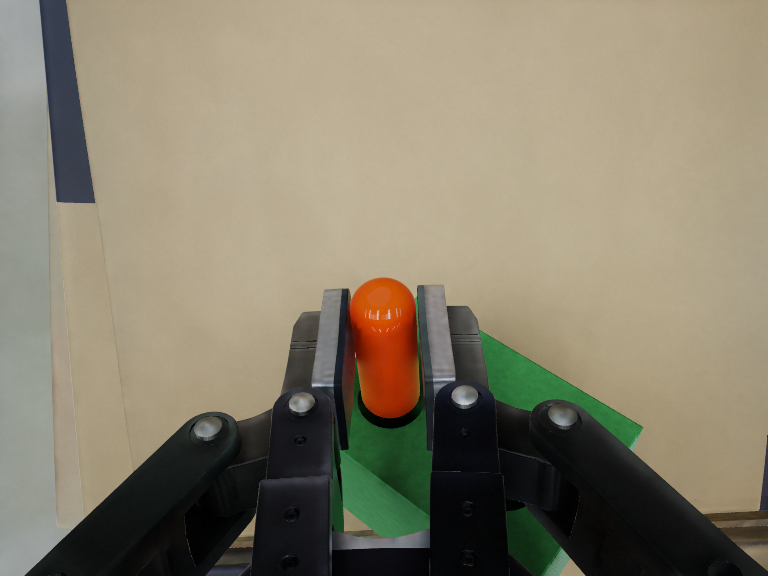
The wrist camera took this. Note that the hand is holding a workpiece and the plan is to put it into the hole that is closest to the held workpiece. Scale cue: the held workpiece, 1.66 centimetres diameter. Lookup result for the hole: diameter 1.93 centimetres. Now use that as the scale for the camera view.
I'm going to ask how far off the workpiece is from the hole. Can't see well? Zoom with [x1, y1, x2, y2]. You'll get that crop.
[230, 230, 490, 490]
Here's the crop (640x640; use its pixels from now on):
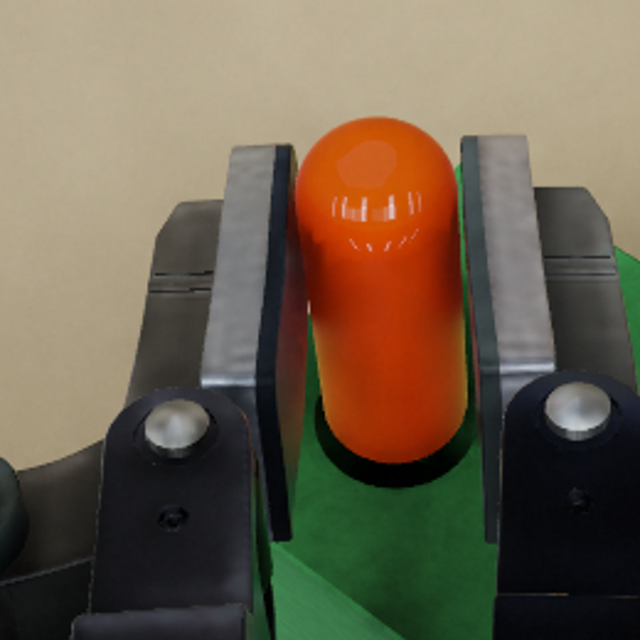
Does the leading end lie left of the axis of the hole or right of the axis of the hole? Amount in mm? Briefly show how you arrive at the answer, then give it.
Leading end at (395, 400), hole at (396, 415)
Gap along the axis ≈ 3.2 mm
Pushed straight in, it lands at (396, 414)
Its miss has a component of 0.2 px right
Scale that way ≈ 8.55 px/mm
Offset = 0.2 / 8.55 = 0.0 mm
=> 0.0 mm
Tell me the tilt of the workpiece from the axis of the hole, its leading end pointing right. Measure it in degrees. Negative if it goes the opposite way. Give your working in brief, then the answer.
Leading end at (395, 400)
30 mm back along its center line: (382, 260)
If it were straight, that would be at (386, 244)
The difference has a component of 4.6 px left
At about 9.71 px/mm, that's 4.6 / 9.71 = 0.5 mm
Its tail end leans asin(0.5 / 30) = 1° that way, so its leading end points right
=> 1
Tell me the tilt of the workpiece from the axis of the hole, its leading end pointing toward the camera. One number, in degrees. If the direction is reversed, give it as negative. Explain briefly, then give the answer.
Leading end at (395, 400)
30 mm back along its center line: (382, 260)
If it were straight, that would be at (386, 244)
The difference has a component of 16.0 px toward the camera
At about 7.8 px/mm, that's 16.0 / 7.8 = 2.1 mm
Its tail end leans asin(2.1 / 30) = 4° that way, so its leading end points away from the camera
=> -4
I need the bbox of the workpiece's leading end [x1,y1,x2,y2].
[323, 337, 467, 465]
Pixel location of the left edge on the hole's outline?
(313, 420)
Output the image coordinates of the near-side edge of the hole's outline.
(400, 488)
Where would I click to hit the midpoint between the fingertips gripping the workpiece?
(383, 216)
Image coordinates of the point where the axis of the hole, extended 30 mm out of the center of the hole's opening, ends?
(386, 263)
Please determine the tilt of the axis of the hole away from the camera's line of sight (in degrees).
32 deg
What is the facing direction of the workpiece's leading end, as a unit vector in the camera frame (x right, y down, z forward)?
[0.05, 0.59, 0.81]
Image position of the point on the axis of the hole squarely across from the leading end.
(395, 400)
